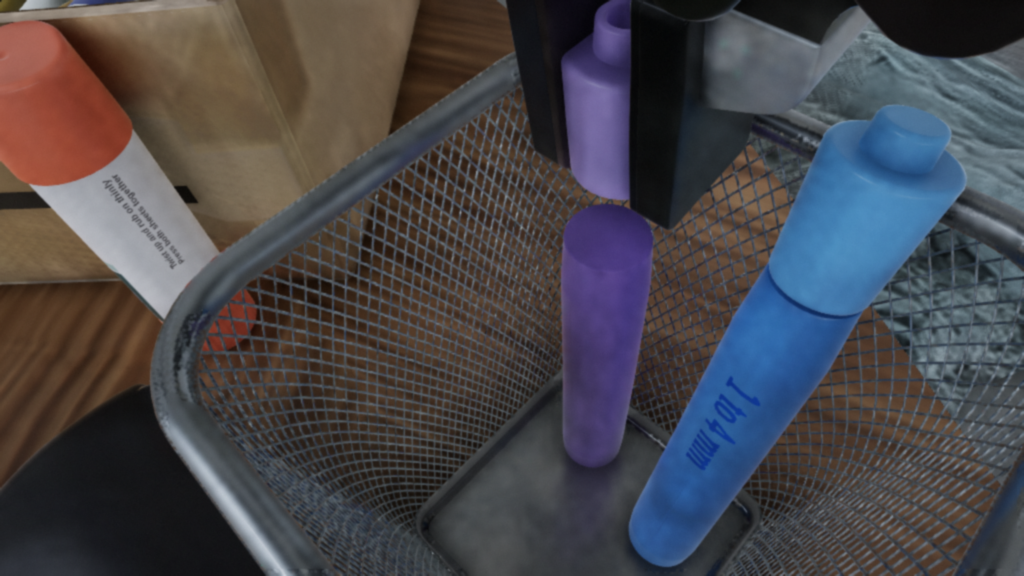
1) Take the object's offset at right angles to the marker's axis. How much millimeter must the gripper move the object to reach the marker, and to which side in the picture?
1 mm to the left
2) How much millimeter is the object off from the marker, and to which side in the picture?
1 mm to the right
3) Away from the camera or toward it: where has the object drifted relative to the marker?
Away from it
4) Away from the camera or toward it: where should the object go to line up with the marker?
Toward it
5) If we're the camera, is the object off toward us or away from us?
away from us
